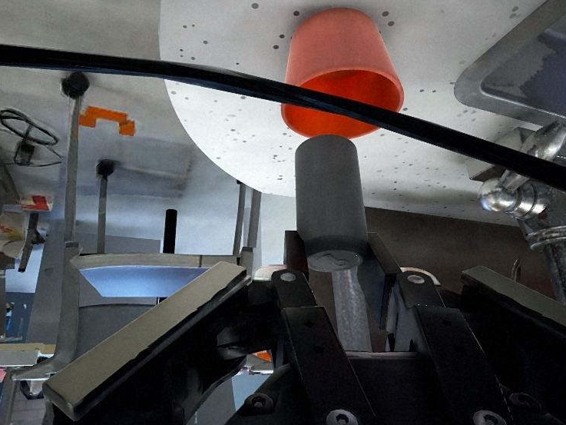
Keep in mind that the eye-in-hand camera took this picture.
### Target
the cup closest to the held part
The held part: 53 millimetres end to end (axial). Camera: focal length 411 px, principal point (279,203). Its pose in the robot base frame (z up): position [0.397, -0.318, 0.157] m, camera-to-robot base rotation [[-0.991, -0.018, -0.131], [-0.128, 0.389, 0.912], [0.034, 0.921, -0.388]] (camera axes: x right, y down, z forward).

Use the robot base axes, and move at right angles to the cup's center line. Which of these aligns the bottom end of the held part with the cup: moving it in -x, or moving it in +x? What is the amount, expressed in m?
0.009 m -x

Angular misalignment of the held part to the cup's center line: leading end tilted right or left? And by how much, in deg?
0 deg

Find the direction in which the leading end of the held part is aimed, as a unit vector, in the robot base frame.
[-0.05, 0.13, -0.99]

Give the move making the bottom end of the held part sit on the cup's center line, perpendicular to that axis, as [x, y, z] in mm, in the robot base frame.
[-9.2, -1.4, 0.0]

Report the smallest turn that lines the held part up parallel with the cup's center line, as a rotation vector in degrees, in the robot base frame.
[-8, -3, 0]

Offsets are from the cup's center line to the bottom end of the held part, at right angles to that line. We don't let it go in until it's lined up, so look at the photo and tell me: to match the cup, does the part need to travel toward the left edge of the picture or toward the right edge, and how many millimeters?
Toward the right edge, 9 mm

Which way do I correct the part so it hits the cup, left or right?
right

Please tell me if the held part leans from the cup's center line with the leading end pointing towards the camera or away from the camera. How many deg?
8 deg away

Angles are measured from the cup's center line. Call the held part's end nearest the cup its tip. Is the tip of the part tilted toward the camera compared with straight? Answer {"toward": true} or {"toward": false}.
{"toward": false}

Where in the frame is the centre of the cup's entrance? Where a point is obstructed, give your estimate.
(341,109)

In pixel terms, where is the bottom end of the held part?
(325,151)

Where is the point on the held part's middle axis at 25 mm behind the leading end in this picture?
(329,198)

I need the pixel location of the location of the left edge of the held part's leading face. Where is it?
(295,154)

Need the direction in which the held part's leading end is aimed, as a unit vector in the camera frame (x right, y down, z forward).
[0.00, -0.86, 0.51]

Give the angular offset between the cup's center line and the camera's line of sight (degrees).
55

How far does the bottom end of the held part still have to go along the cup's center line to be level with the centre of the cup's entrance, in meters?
0.022 m

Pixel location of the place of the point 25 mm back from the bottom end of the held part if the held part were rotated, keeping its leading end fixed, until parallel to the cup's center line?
(329,202)

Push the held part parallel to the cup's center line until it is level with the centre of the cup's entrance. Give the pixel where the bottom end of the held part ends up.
(321,110)

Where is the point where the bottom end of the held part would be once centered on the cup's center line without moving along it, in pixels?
(346,150)
